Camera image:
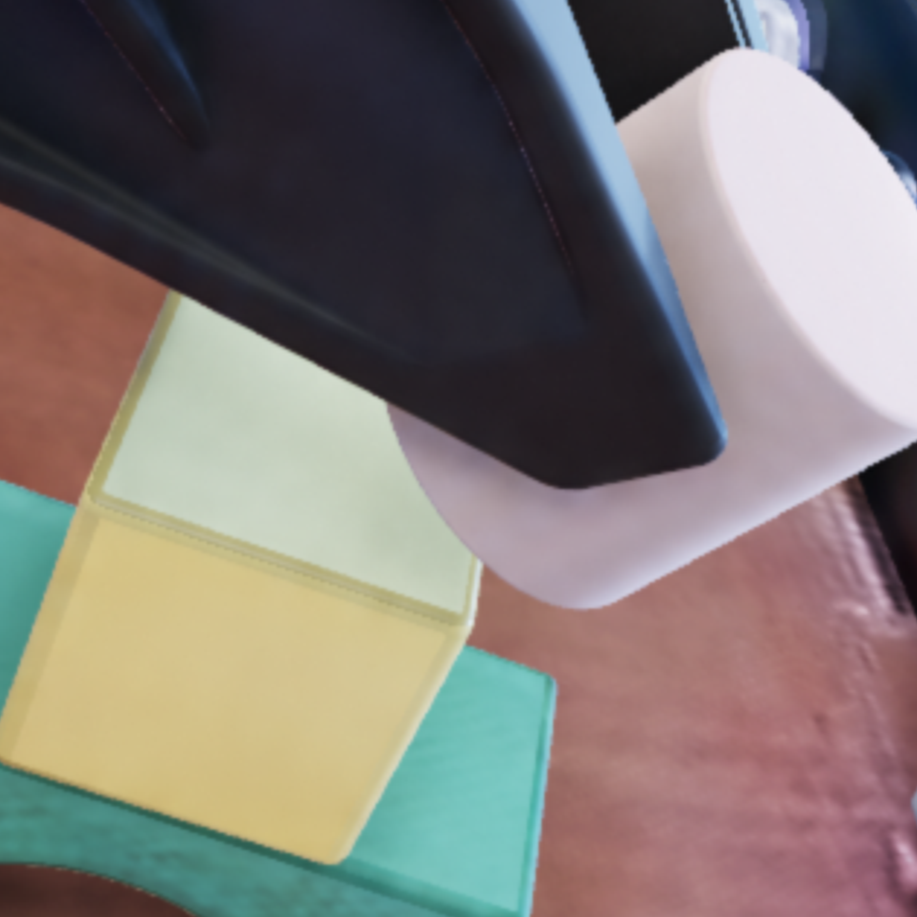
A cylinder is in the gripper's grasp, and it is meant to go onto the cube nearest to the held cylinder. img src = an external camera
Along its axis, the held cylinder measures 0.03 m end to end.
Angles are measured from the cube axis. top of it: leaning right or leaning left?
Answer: right
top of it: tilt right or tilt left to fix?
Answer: left
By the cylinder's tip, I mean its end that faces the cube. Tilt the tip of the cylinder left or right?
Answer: Right
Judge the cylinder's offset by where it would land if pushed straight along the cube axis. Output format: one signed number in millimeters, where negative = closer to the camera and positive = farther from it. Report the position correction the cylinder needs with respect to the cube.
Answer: 3.2
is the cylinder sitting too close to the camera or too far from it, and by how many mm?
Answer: too close to the camera, 3.2 mm
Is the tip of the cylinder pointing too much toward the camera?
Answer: No
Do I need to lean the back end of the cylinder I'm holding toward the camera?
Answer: No.
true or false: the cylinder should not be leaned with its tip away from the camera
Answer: true
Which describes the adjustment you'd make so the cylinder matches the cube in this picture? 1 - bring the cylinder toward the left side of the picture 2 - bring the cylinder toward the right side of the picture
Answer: 1
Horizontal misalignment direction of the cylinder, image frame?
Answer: right
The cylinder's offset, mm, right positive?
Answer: 13.4 mm
